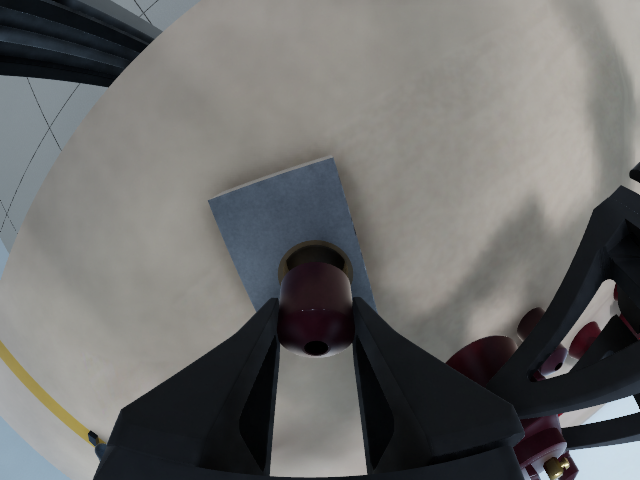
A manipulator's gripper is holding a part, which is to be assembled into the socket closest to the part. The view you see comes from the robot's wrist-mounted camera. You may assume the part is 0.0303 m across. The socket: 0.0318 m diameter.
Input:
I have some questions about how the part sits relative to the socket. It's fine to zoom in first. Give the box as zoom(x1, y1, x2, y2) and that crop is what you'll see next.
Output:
zoom(210, 230, 370, 390)
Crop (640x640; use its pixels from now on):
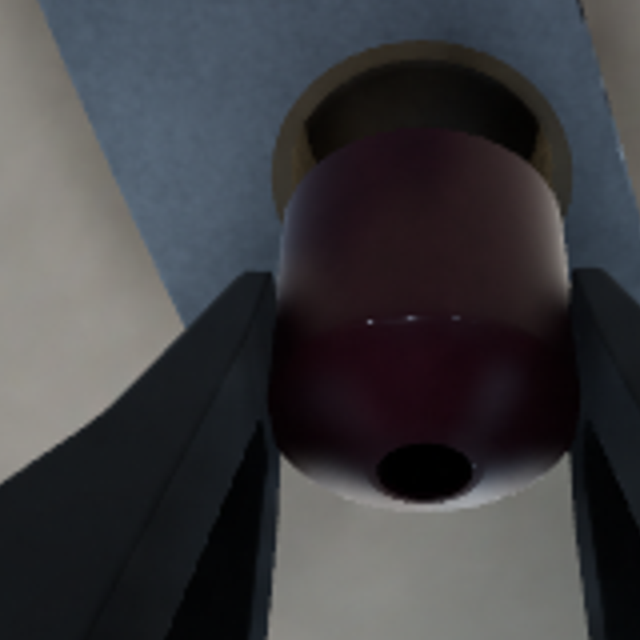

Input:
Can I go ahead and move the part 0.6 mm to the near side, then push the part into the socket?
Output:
Not yet. That move goes the wrong way. Swing the part's rear end 13.1° to the near side, pivoting on its leading end. Shift the part 0.6 mm to the far side. Then guide it straight in.

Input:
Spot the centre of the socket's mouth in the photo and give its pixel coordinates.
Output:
[422, 183]

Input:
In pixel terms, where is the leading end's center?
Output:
[422, 237]

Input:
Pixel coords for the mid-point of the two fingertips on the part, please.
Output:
[422, 318]

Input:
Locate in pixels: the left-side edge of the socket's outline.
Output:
[290, 182]

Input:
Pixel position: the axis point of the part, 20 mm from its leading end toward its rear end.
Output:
[423, 375]

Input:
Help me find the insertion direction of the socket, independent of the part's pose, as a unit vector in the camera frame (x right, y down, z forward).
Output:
[-0.01, -0.33, 0.94]

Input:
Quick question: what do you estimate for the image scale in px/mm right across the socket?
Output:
8.3

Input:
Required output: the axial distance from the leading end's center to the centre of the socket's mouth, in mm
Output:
14.6 mm

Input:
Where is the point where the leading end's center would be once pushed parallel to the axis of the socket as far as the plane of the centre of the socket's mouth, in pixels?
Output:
[422, 179]

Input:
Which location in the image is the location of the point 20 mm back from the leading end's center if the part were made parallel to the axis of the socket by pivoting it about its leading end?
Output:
[422, 339]
